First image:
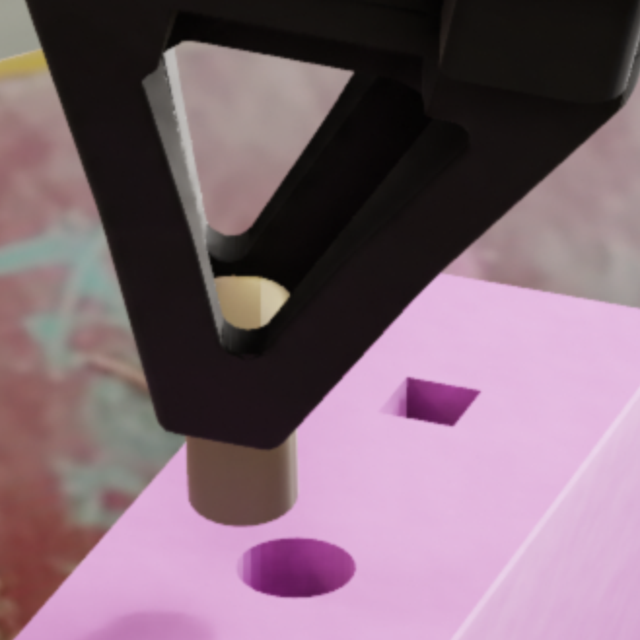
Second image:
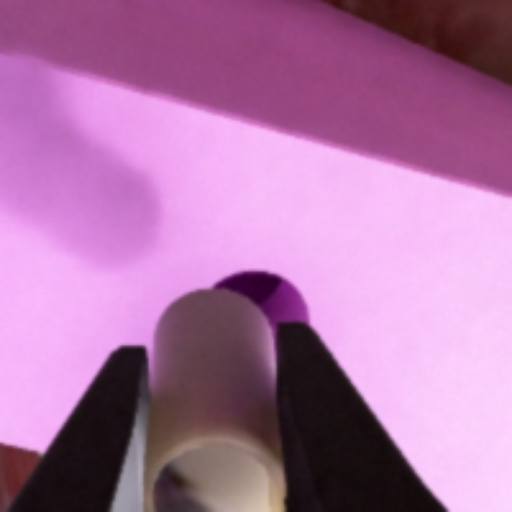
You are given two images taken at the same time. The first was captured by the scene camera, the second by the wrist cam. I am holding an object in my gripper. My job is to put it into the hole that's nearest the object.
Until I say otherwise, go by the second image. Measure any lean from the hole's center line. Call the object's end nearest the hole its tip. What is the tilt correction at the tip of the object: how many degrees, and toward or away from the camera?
2° toward the camera
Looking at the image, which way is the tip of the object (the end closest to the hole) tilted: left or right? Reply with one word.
right
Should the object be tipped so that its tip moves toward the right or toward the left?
Its tip should move toward the left.
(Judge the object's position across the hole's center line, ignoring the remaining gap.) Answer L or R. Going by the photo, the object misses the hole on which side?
L
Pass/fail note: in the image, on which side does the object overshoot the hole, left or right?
Left
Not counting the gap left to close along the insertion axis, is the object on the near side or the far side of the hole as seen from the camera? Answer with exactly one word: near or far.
near
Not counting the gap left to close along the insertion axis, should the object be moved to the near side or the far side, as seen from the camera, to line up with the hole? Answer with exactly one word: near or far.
far
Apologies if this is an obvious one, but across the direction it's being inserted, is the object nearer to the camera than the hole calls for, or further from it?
nearer
